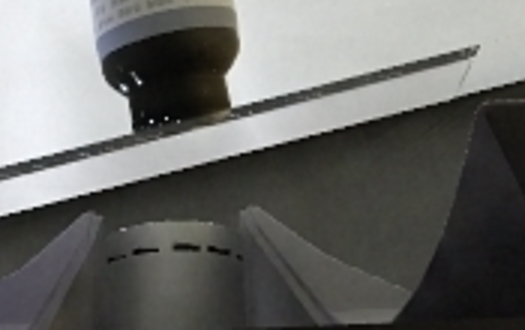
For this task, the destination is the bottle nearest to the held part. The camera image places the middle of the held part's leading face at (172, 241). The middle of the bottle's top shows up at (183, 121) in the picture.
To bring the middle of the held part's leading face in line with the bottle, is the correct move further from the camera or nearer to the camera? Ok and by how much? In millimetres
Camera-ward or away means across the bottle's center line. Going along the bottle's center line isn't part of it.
Unclear from this view: probably between 4.0 mm nearer and 8.0 mm further. A closer look or another angle would help.
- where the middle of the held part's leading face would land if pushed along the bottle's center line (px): (154, 129)
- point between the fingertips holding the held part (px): (164, 235)
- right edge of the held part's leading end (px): (243, 238)

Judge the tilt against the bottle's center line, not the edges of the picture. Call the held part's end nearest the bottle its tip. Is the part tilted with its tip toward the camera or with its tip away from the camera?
It's tilted 10° with its tip away from the camera.
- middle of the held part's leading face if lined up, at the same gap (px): (202, 233)
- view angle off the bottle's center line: 81°
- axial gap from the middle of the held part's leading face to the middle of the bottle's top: 15.1 mm

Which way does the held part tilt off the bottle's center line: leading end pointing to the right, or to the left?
right

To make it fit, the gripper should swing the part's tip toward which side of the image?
Left
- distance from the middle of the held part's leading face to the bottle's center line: 4.9 mm
